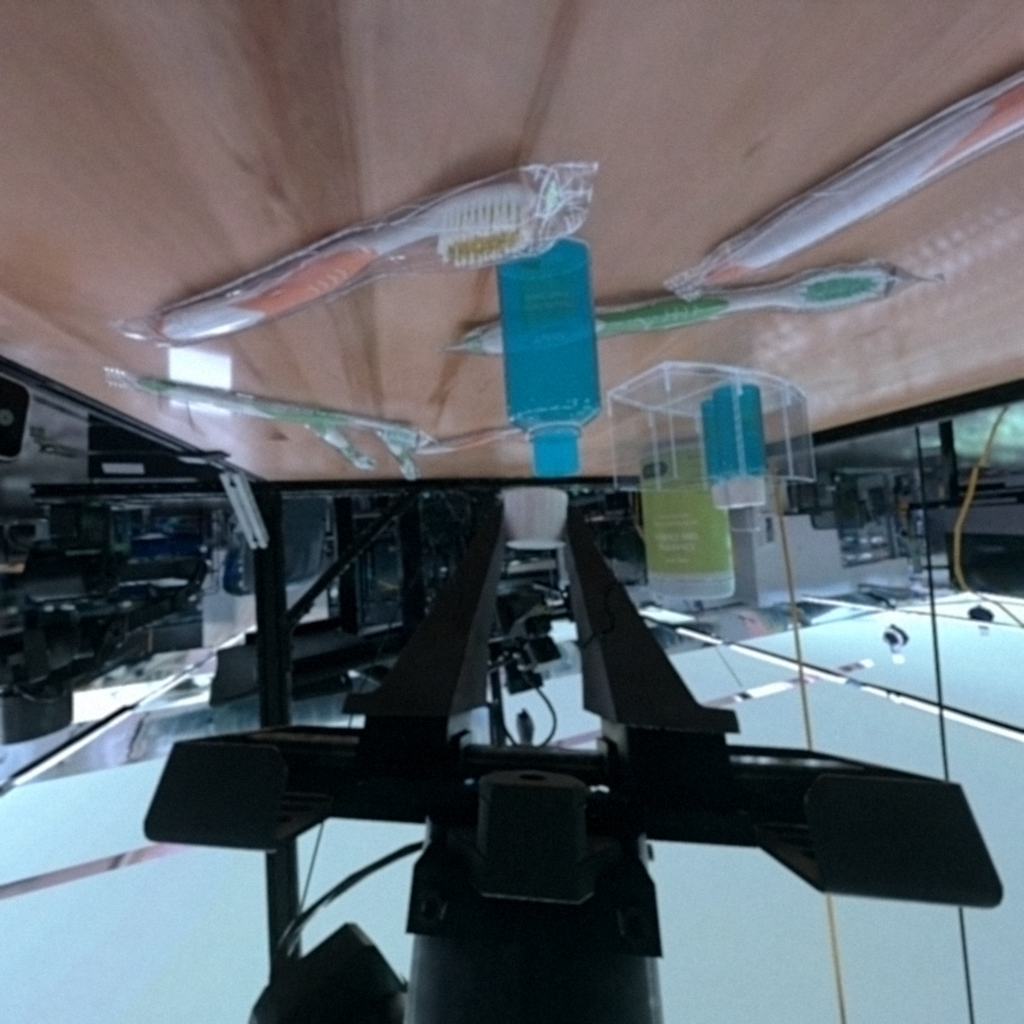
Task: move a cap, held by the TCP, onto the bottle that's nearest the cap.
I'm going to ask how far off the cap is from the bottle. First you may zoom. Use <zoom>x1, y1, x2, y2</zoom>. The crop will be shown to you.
<zoom>460, 420, 620, 580</zoom>
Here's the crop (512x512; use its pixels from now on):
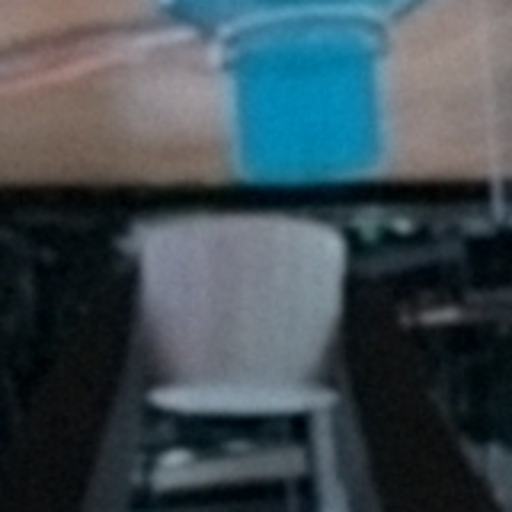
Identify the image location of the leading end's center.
[241, 244]
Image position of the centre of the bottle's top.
[311, 170]
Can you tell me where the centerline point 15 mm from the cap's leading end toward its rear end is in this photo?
[242, 371]
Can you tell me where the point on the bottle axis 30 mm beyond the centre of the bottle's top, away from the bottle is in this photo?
[329, 422]
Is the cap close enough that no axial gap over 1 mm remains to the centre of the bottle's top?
no
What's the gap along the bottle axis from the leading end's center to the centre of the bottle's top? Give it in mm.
8.5 mm
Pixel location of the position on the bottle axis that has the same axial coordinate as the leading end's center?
[316, 241]
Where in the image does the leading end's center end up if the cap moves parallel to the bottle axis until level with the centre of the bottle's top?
[237, 172]
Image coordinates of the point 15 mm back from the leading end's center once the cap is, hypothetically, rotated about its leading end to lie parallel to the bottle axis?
[250, 372]
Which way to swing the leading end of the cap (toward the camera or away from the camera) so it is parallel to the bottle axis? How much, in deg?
toward, 10 degrees
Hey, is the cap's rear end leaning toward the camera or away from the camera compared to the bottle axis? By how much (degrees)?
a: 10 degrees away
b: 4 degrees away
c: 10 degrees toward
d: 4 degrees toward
c
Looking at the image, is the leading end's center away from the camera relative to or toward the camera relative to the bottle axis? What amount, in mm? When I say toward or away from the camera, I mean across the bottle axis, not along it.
Unclear from this view: somewhere between 5.0 mm toward and 6.0 mm away. I'd look again from closer, or from another side.
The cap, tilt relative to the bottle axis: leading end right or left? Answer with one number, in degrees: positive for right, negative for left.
+3
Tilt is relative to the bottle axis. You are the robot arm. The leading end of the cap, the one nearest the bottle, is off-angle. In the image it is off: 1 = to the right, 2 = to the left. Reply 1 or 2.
1
